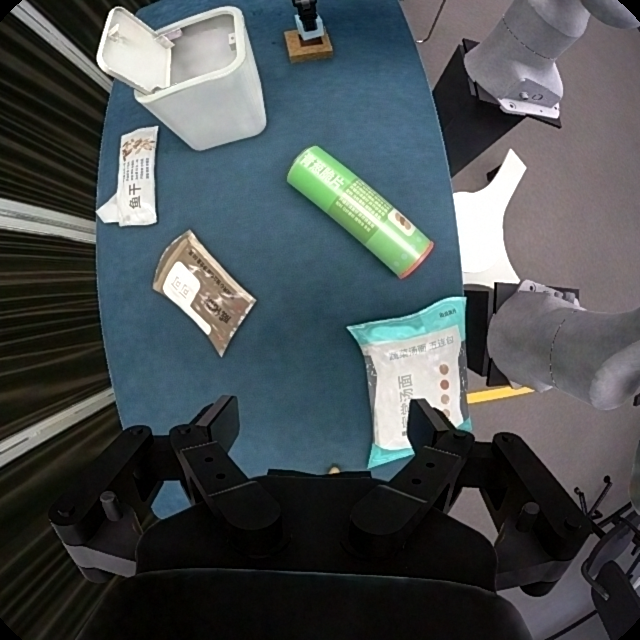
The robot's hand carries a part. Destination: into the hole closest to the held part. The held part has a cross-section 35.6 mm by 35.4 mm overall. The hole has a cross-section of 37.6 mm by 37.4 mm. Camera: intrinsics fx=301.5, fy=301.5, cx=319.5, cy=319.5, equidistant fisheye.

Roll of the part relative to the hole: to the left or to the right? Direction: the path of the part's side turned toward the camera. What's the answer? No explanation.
right
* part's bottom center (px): x=310, y=32
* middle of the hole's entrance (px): x=310, y=38
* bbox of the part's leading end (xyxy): [297, 24, 324, 40]
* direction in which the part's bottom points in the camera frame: [0.10, -0.12, 0.99]

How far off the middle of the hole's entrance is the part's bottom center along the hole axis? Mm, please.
Hard to tell at this size: roughly 10 to 71 mm. A closer look would settle it.
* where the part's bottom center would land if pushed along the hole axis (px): x=311, y=39
